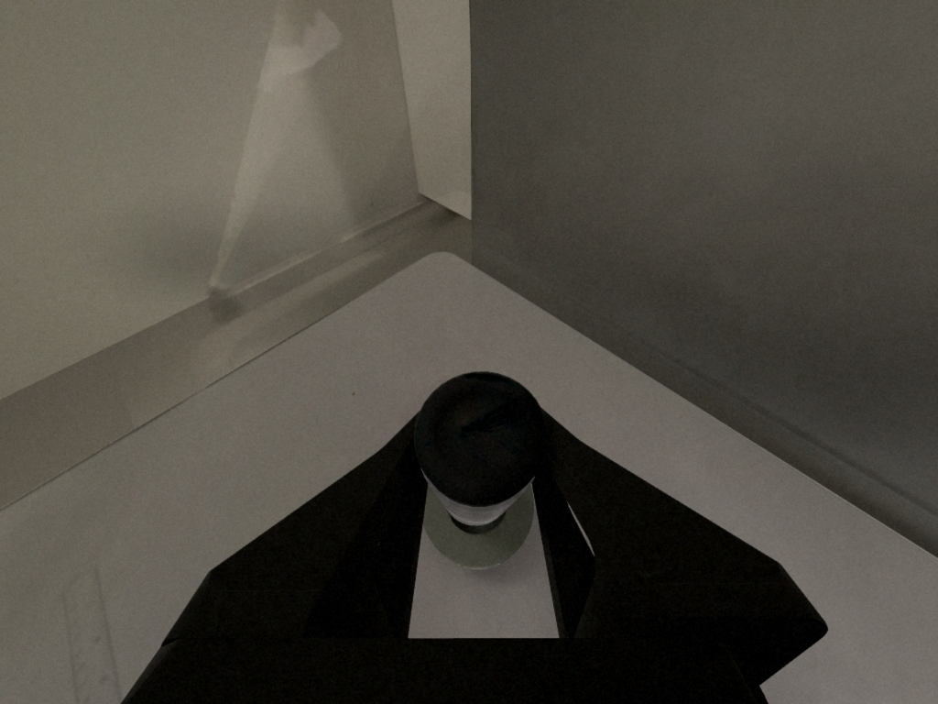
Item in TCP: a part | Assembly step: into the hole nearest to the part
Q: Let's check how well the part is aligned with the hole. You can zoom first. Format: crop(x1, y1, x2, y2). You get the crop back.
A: crop(290, 310, 590, 610)
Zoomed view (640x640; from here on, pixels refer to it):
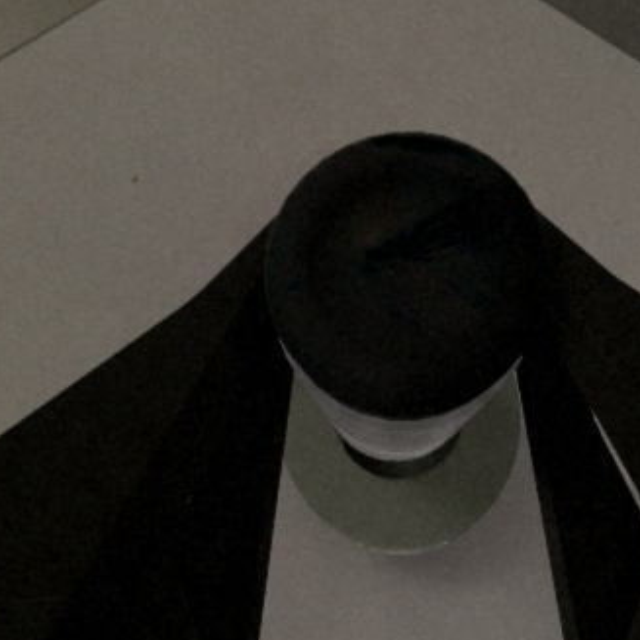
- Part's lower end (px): (396, 379)
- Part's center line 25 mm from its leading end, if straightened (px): (394, 357)
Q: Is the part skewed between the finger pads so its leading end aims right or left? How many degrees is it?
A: 1° right
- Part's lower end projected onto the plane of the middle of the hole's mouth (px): (398, 405)
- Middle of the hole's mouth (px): (398, 404)
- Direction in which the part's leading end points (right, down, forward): [0.05, 0.49, 0.87]
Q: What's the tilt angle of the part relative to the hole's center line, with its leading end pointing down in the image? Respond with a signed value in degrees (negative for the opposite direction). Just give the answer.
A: -6
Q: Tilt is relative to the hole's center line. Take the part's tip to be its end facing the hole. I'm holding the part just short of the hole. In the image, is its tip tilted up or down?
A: Up
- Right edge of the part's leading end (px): (470, 378)
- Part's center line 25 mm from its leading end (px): (393, 368)
